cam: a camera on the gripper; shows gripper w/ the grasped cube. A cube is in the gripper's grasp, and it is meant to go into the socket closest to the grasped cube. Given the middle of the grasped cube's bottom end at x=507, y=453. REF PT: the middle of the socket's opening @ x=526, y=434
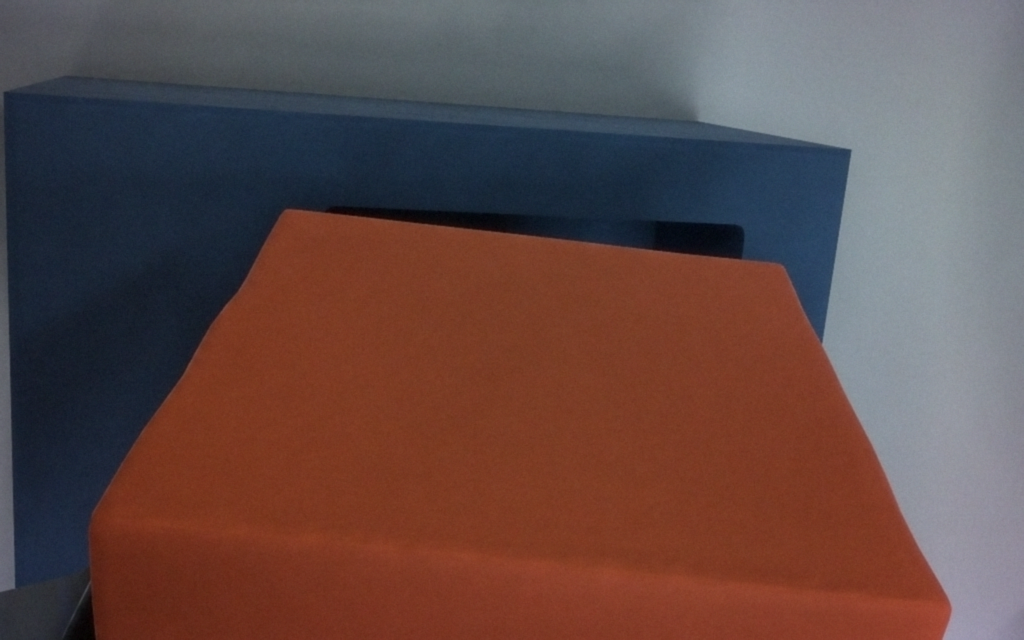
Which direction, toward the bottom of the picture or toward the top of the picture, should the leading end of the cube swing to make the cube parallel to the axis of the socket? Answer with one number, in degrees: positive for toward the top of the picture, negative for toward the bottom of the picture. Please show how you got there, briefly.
Leading end at x=507, y=453
30 mm back along its center line: x=498, y=611
If it were straight, that would be at x=577, y=556
The difference has a component of 54.1 px toward the bottom of the picture
At about 8.64 px/mm, that's 54.1 / 8.64 = 6.3 mm
Its back end leans asin(6.3 / 30) = 12° that way, so its leading end points toward the top of the picture
=> -12
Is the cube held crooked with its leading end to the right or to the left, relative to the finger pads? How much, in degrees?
0°
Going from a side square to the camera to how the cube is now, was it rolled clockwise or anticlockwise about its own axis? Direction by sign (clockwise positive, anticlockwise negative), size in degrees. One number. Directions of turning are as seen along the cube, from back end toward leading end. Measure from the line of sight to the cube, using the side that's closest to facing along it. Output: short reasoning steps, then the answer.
Across its leading end, its midline runs from x=279, y=429 to x=733, y=477
Square to the camera, that would run from x=279, y=440 to x=735, y=466
So it's rolled about 3° clockwise
=> 3
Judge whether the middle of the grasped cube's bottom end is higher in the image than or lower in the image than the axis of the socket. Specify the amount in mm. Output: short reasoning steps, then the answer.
Leading end at x=507, y=453, socket at x=526, y=434
Gap along the axis ≈ 14.0 mm
Pushed straight in, it lands at x=483, y=418
Its miss has a component of 19.6 px toward the top of the picture
Scale that way ≈ 6.6 px/mm
Offset = 19.6 / 6.6 = 3.0 mm
=> 3.0 mm higher
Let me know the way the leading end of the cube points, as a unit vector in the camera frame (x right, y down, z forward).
[0.03, -0.45, 0.89]
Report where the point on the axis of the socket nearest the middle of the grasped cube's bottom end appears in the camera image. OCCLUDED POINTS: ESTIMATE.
x=554, y=470
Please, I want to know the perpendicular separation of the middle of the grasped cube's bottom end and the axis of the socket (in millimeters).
7.0
